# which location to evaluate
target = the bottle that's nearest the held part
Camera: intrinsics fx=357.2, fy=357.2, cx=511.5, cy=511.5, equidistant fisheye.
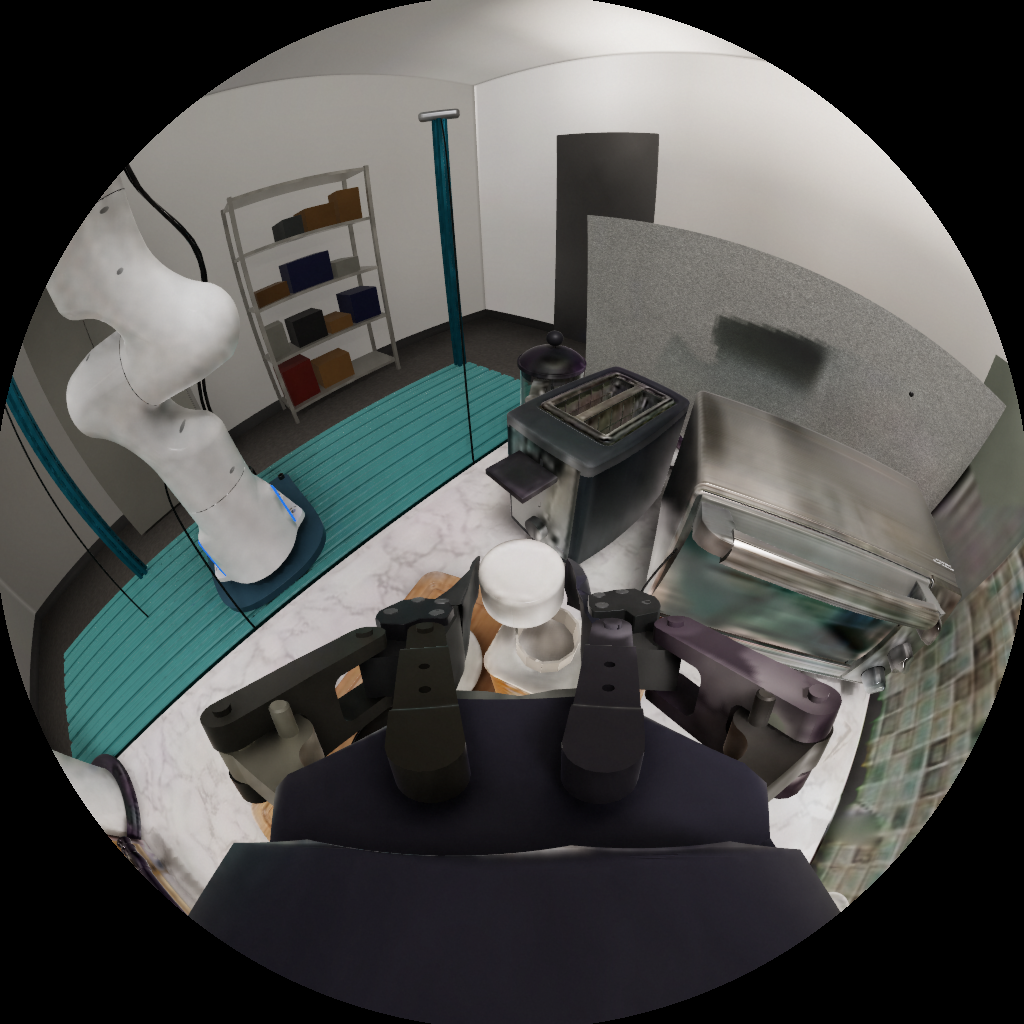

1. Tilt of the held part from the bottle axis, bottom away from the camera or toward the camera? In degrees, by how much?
7° toward
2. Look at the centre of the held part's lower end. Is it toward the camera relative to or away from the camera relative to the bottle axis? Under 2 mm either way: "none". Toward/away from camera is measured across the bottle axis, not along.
away
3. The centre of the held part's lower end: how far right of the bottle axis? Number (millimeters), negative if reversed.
-15
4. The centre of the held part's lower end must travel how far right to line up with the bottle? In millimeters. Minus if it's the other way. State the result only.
+15
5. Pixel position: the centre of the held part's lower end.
(522, 594)
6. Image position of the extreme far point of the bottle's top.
(549, 604)
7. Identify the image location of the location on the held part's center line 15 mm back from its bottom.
(522, 576)
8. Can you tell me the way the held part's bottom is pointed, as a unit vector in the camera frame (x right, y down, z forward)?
[0.04, 0.76, 0.65]
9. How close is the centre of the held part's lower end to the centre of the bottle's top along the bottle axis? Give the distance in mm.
23 mm
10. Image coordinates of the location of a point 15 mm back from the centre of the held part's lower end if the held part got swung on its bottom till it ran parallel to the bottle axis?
(523, 579)
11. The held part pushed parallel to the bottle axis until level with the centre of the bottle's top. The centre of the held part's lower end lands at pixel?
(522, 613)
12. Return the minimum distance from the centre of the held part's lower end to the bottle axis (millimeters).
19
